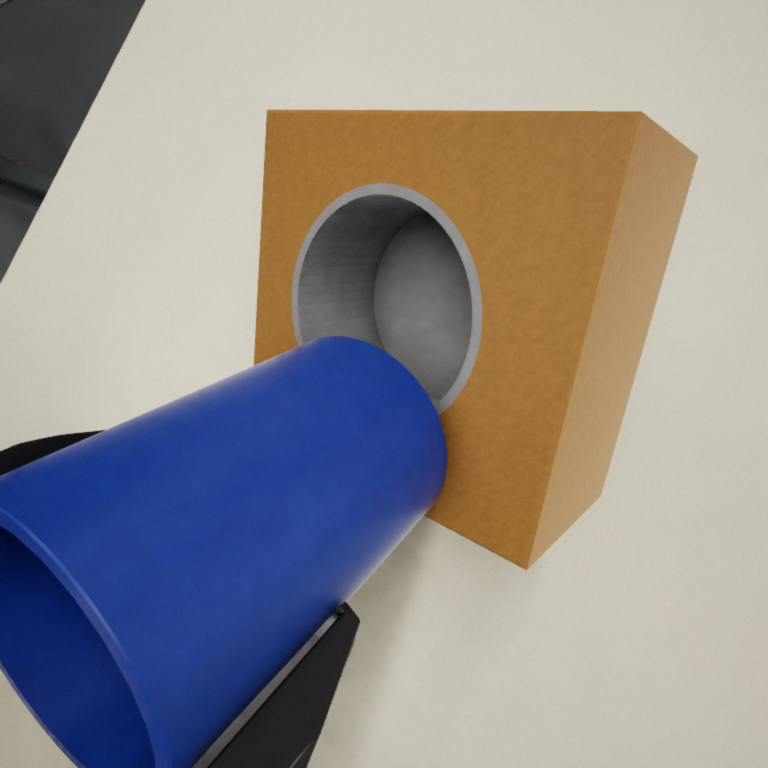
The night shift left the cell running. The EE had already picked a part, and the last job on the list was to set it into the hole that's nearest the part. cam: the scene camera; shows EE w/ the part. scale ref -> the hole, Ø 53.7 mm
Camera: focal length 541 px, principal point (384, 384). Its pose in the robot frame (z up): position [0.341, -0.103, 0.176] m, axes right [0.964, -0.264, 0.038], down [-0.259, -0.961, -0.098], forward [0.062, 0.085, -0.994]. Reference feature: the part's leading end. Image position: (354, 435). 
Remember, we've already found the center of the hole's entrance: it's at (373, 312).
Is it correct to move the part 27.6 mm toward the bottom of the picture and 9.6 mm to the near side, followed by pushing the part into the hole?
Not yet. That move goes the wrong way. Swing the part's rear end 11 degrees toward the top of the picture and 4 degrees to the far side, pivoting on its leading end. Move the part 27.6 mm toward the top of the picture and 9.6 mm to the near side. Then guide it straight in.

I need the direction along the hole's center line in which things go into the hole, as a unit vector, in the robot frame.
[0.70, 0.06, -0.71]

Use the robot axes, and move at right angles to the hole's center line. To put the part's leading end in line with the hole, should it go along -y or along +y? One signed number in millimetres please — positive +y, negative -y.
26.5

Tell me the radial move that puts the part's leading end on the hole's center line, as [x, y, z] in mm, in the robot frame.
[7.6, 26.5, 9.7]
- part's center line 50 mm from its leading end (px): (188, 555)
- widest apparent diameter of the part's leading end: 207 px
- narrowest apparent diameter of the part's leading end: 151 px
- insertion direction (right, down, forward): [0.63, -0.17, 0.76]
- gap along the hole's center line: 6.6 mm
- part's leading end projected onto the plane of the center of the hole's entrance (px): (371, 429)
